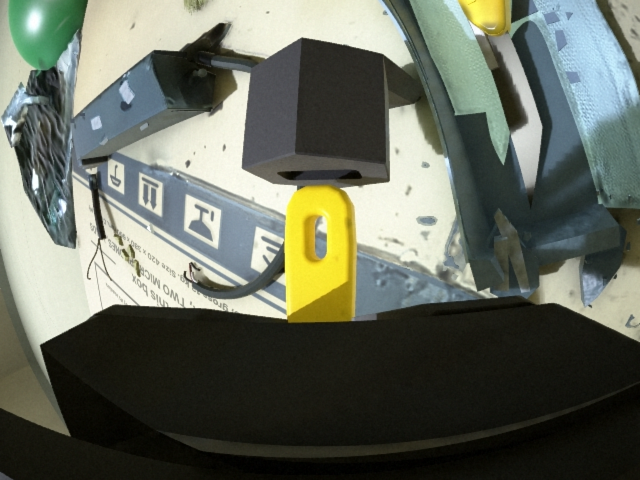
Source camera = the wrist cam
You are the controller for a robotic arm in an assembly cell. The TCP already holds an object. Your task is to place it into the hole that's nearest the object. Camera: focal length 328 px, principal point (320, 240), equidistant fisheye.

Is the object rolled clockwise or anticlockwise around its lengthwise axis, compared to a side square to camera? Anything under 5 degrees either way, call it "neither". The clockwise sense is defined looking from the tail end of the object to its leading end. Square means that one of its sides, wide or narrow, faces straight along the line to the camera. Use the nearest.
anticlockwise
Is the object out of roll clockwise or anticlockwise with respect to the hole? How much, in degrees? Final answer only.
anticlockwise, 2.3 degrees
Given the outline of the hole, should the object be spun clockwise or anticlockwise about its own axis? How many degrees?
clockwise, 2.3 degrees
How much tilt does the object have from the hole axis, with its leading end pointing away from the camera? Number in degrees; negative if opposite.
-0.4
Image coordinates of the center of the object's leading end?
(320, 186)
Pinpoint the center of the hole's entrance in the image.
(320, 175)
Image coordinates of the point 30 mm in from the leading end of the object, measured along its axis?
(320, 273)
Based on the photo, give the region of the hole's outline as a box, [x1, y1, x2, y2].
[273, 169, 363, 180]
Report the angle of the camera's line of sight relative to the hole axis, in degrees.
77.5 degrees
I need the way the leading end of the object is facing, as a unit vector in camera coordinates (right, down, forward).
[0.00, -1.00, 0.01]
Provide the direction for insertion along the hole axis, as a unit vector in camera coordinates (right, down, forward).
[0.03, -1.00, 0.02]
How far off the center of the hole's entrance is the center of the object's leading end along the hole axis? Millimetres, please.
3.9 mm
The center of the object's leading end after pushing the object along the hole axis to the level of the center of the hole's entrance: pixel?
(320, 175)
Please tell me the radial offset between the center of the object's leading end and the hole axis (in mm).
0.5 mm
